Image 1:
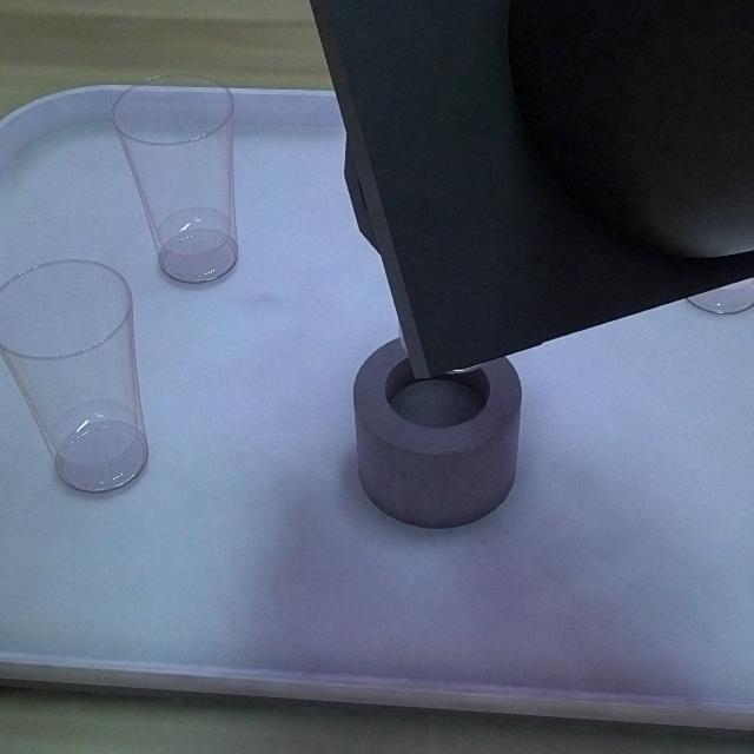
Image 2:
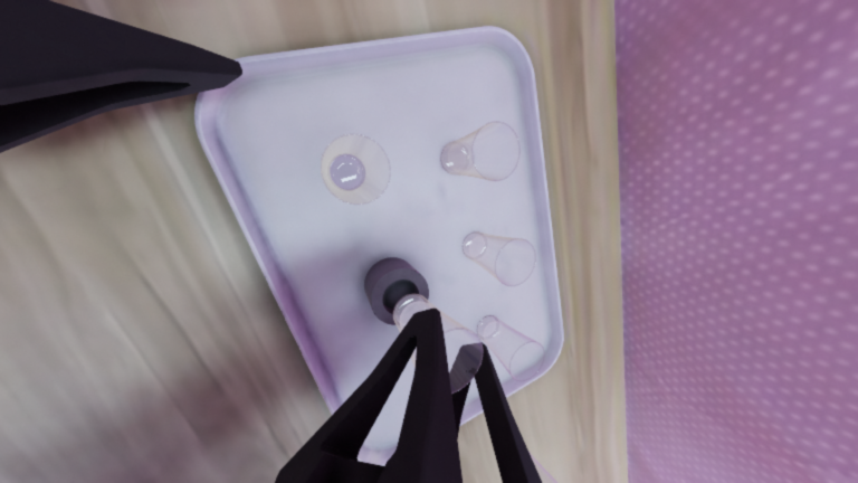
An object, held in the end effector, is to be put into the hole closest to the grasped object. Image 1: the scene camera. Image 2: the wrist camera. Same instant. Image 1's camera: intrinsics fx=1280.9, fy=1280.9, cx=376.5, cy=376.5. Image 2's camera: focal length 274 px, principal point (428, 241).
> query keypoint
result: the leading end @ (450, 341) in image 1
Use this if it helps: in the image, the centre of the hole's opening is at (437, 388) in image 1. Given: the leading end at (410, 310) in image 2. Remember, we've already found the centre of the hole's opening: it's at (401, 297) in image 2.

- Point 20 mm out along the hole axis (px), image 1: (437, 328)
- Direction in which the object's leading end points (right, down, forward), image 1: [0.02, 0.72, 0.70]
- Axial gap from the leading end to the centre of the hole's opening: 15.4 mm
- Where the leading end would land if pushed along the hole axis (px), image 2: (403, 300)
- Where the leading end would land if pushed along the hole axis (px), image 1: (449, 386)
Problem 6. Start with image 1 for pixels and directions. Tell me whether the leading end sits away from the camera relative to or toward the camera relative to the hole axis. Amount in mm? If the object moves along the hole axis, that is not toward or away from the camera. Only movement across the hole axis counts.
0.7 mm away
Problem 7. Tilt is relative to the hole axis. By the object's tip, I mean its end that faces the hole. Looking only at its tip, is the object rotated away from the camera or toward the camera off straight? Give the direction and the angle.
Toward the camera, 2.2°
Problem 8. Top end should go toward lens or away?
toward
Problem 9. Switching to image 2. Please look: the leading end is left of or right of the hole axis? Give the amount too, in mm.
1.6 mm right
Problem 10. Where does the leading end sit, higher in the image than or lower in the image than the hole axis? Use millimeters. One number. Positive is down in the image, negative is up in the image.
2.7
